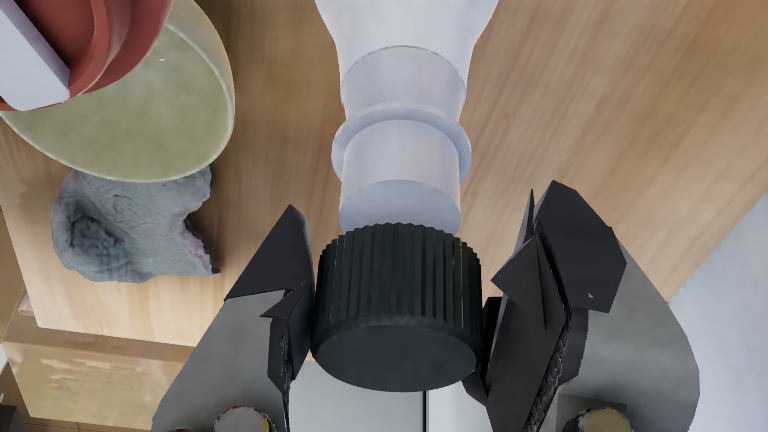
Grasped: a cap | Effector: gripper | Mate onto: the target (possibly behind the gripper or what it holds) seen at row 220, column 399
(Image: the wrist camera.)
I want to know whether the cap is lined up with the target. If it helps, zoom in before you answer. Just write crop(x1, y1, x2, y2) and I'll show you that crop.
crop(280, 50, 630, 400)
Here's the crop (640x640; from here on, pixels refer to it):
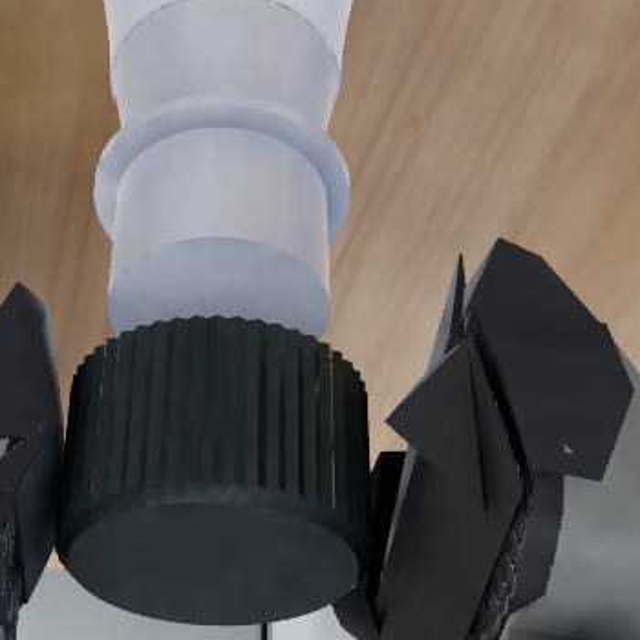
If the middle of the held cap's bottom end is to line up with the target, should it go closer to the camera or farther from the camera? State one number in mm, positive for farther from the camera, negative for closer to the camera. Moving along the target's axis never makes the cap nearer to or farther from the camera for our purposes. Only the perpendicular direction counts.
5.1
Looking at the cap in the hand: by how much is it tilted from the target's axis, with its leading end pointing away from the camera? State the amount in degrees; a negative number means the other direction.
-4.4
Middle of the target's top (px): [218, 312]
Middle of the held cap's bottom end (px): [218, 399]
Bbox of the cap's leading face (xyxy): [71, 314, 367, 470]
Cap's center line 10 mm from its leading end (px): [215, 483]
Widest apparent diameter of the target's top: 224 px
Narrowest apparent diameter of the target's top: 142 px
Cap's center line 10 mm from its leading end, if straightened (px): [216, 479]
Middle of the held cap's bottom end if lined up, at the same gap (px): [215, 427]
